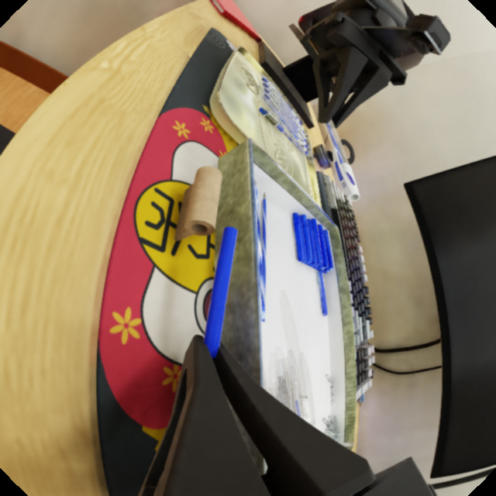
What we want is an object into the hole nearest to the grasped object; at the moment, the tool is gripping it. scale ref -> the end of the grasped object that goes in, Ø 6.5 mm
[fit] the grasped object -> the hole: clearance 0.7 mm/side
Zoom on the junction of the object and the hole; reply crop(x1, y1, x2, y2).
crop(170, 200, 290, 320)
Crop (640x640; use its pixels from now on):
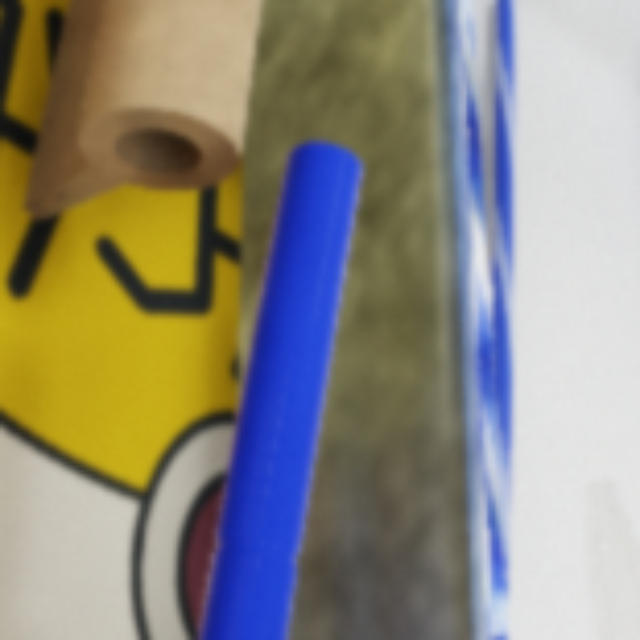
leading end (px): (325, 159)
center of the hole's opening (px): (158, 151)
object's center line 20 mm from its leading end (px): (285, 382)
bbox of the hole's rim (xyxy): [114, 128, 201, 173]
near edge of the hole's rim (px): (158, 128)
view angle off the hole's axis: 60.5°
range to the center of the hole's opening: 11.1 cm
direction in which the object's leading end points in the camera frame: [0.13, -0.91, 0.39]
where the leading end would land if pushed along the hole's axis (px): (327, 136)
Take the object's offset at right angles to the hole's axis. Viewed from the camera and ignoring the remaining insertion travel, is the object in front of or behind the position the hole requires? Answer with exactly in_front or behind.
in_front
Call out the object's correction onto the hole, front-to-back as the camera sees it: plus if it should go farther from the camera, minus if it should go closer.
+6 mm
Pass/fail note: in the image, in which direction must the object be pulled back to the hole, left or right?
Left
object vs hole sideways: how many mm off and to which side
15 mm, right
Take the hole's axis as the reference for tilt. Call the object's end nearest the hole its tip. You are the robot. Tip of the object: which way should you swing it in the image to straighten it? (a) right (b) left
b
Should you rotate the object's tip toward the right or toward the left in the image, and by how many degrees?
Toward the left, 4.6°
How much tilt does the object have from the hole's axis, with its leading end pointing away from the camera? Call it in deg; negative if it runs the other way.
-3.6
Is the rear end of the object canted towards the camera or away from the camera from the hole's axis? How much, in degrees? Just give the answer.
3.6° away
